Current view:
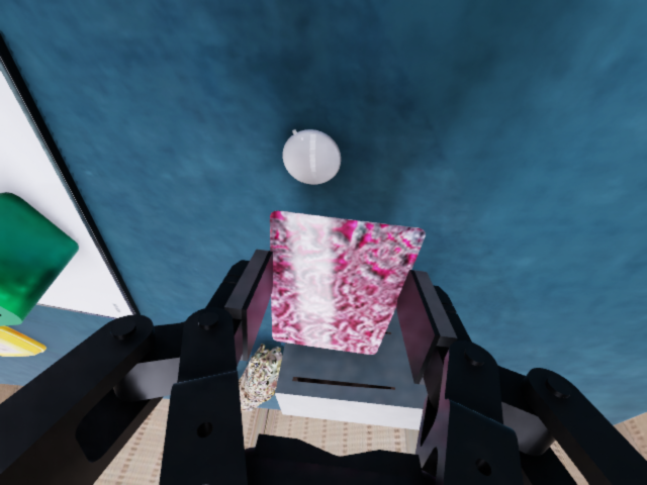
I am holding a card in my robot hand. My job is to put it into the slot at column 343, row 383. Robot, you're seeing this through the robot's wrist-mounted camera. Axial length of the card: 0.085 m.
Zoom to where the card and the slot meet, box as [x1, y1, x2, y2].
[140, 130, 420, 410]
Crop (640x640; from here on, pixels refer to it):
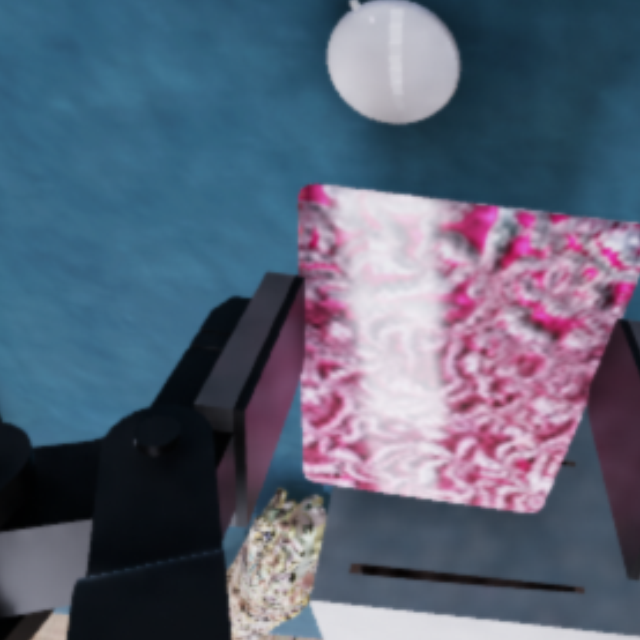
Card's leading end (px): (421, 497)
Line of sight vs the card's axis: 31°
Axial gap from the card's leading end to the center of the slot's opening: 34 mm
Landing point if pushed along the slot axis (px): (421, 551)
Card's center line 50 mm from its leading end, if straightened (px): (421, 376)
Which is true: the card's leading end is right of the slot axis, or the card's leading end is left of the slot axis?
Left
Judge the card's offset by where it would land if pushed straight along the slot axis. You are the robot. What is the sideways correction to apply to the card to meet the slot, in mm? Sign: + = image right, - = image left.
+12 mm
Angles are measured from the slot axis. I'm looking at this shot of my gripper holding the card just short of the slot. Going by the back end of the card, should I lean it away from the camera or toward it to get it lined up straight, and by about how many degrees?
Toward the camera, 6°
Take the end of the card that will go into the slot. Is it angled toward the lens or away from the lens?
Toward the lens
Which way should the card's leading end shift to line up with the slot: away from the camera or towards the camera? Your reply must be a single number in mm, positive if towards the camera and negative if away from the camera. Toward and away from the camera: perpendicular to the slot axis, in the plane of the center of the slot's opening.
6
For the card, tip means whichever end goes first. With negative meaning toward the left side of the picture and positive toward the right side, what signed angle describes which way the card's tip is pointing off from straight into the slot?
-6°
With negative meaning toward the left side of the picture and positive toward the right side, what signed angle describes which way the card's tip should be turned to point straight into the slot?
+6°
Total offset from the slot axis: 14 mm
